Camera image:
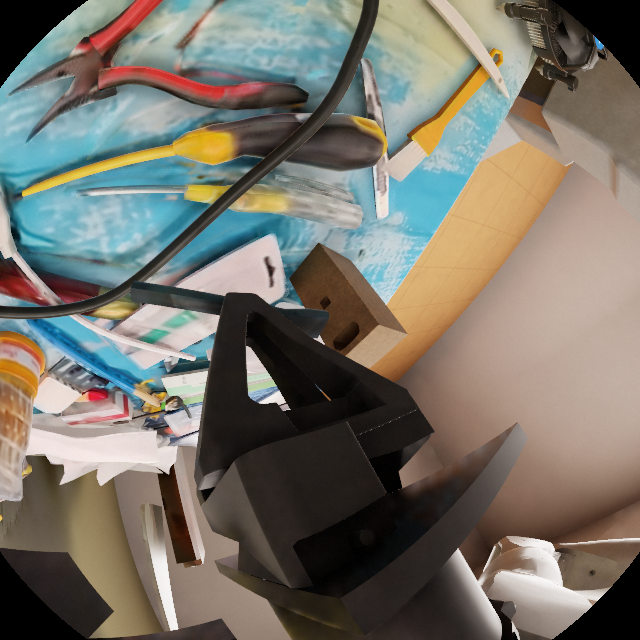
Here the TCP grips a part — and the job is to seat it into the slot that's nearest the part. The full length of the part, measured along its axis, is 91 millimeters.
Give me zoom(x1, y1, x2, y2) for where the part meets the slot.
zoom(260, 270, 380, 390)
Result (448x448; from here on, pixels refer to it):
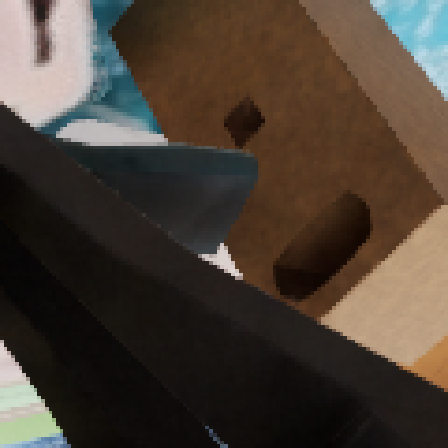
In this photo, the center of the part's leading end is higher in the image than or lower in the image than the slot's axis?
higher
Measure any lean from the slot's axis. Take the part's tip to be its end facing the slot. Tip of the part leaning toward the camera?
Yes
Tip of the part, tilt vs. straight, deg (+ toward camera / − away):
18.8°
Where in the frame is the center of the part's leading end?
[232, 205]
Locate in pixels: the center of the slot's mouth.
[321, 249]
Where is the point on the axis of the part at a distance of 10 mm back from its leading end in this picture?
[165, 195]
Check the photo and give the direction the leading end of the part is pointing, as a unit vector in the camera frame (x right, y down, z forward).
[0.87, 0.15, 0.47]
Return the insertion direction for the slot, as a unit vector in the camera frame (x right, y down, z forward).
[0.67, 0.17, 0.73]
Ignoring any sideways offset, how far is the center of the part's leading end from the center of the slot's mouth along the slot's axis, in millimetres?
24.5 mm
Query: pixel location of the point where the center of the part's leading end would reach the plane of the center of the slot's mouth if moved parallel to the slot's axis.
[338, 231]
